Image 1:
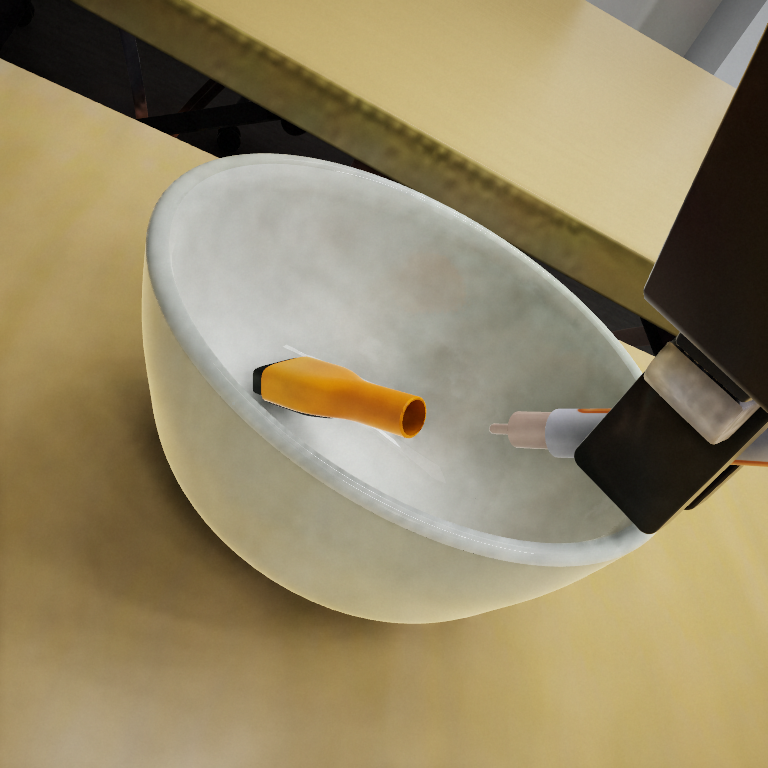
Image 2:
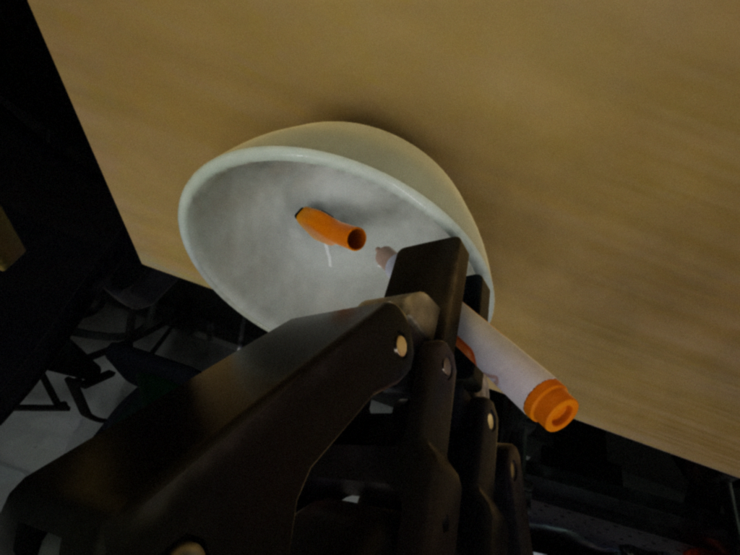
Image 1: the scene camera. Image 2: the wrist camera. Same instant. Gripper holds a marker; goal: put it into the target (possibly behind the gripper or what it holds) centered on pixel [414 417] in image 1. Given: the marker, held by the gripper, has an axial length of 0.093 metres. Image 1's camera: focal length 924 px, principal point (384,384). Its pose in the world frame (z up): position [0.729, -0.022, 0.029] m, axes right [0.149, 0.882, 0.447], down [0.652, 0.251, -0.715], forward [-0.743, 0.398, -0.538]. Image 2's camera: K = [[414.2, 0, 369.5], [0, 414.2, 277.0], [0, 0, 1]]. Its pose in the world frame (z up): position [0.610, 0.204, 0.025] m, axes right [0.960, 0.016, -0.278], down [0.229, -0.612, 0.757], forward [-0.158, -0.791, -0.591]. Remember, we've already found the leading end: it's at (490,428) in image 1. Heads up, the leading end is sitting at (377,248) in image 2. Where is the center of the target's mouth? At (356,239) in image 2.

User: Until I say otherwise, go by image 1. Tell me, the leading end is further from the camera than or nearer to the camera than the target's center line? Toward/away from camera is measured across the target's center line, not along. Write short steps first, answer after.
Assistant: Image 1: leading end at (490,428), target at (414,417)
Image 2: leading end at (377,248), target at (356,239)
Let g be the gap along the axis, d the offset away from image 1's camera, and s the offset downward in image 1
s ≈ -2.7 mm
In image 1 it looks 17.1 mm out along the axis: 0.82 g + 0.57 d = 17.1
In image 2 it looks 8.7 mm out along the axis: 0.55 g - 0.55 d + 0.63 s = 8.7
Solving: g = 20.1 mm, d = 1.1 mm
Answer: further
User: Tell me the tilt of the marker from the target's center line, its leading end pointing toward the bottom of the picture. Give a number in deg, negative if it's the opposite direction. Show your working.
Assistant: Leading end at (490,428)
20 mm back along its center line: (567,430)
If it were straight, that would be at (568,452)
The difference has a component of 20.0 px toward the top of the picture
At about 4.73 px/mm, that's 20.0 / 4.73 = 4.2 mm
Its back end leans asin(4.2 / 20) = 12° that way, so its leading end points toward the bottom of the picture
Answer: 12
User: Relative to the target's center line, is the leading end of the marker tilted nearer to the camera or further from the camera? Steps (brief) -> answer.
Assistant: If it were straight, the marker would be seen about 60° from end-on
It's seen about 54° from end-on
Its back end leans 60 - 54 = 6° nearer to the camera, so its leading end points further from the camera
Answer: further
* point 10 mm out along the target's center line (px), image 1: (447,428)
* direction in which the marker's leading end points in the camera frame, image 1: [-0.74, 0.01, 0.67]
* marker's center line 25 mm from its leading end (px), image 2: (406,276)
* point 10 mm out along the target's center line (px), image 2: (369,243)
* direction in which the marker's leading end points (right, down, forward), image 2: [-0.39, -0.43, 0.81]
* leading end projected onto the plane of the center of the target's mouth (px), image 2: (350,239)
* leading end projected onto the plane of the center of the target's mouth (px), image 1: (419,407)
